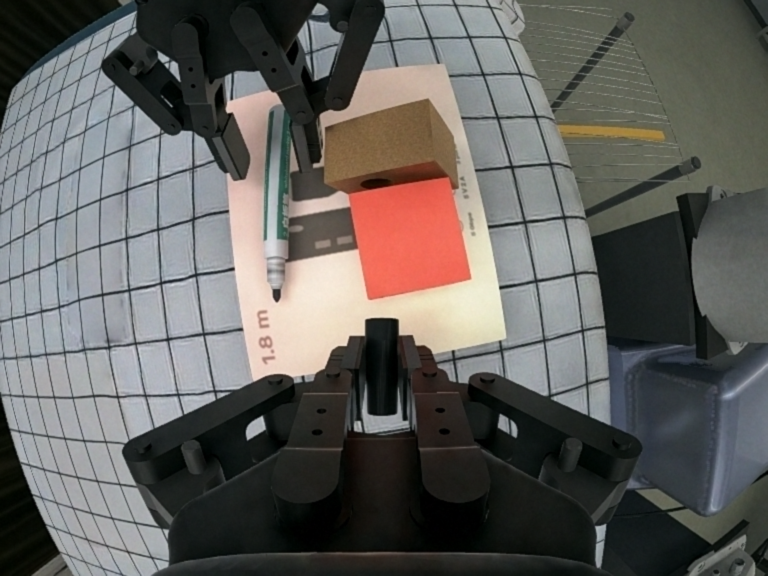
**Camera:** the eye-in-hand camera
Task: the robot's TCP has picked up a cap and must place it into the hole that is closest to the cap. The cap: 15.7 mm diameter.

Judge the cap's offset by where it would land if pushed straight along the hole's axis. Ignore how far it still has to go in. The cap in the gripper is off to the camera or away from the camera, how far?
To the camera, 9.7 mm.
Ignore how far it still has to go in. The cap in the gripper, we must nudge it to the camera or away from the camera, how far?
Away from the camera, 9.7 mm.
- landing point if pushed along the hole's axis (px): (376, 177)
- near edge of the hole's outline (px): (376, 178)
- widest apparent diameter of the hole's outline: 34 px
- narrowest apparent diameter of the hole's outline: 11 px
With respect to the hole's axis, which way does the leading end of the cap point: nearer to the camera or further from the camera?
further
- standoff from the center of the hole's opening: 67.9 mm
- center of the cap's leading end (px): (381, 319)
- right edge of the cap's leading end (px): (398, 319)
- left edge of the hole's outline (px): (360, 184)
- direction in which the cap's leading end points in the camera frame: [-0.01, -0.98, 0.21]
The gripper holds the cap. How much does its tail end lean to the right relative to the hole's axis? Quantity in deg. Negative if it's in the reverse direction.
-2
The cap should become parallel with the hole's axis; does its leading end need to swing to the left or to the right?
left
